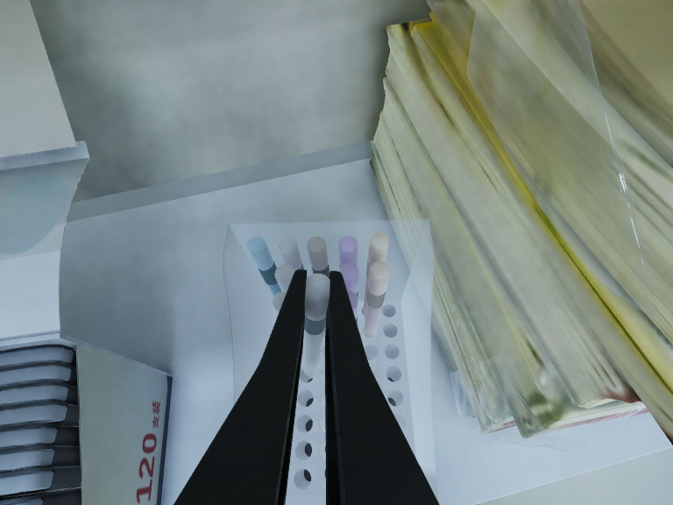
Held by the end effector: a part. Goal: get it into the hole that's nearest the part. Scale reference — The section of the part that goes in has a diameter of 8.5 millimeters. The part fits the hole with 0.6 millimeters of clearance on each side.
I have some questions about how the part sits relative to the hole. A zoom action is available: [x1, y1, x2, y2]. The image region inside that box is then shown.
[280, 310, 380, 410]
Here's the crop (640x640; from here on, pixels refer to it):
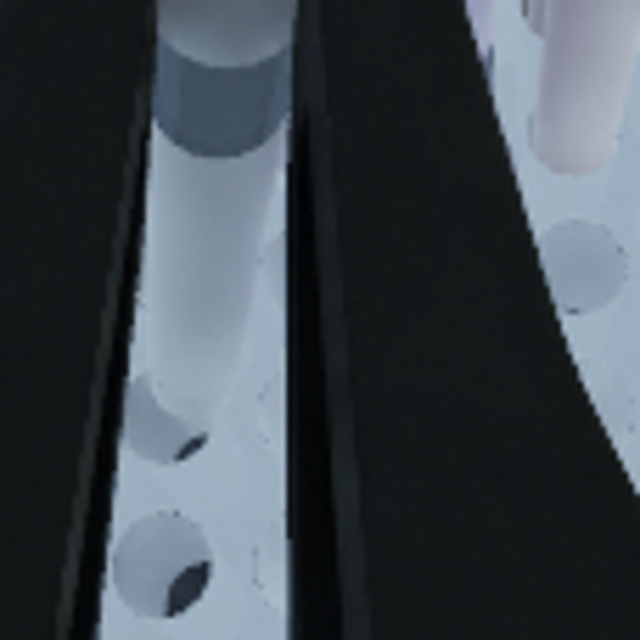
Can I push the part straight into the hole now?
Not yet. Swing the part's back end 7 degrees to the left, pivoting on its leading end. Move the part 2.7 mm to the left and 2.9 mm toward the bottom of the picture. Then guide it straight in.
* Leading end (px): (193, 377)
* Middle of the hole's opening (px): (166, 412)
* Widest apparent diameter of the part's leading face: 91 px
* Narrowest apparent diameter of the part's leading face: 86 px
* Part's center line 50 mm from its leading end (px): (203, 265)
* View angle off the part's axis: 10 degrees
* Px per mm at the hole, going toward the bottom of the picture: 10.7
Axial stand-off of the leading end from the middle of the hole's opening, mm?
Can't tell exactly from nearly end-on: roughly 0 to 16 mm. A side view would help.
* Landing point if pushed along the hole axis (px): (195, 381)
